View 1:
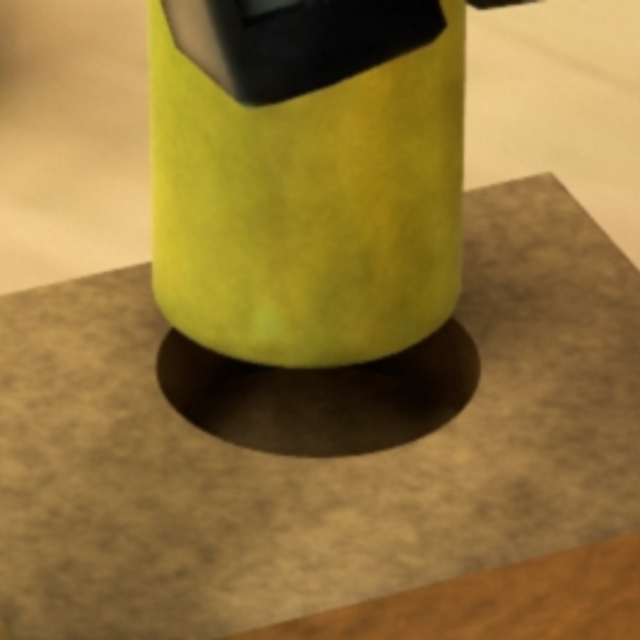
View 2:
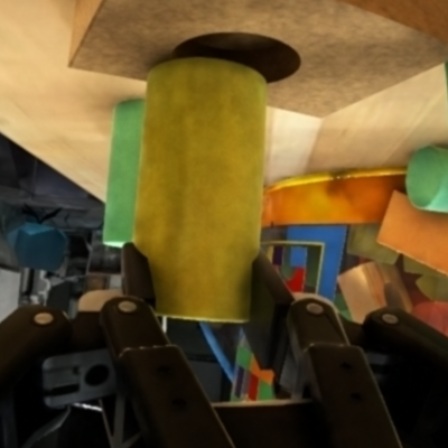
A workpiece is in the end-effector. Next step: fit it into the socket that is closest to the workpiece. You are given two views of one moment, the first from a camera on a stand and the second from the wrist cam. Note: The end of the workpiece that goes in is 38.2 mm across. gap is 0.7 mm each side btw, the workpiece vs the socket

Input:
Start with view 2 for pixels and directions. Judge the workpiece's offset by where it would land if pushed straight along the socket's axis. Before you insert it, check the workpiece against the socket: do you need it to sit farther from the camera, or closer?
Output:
Closer

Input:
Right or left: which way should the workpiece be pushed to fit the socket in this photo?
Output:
It should be pushed to the right.
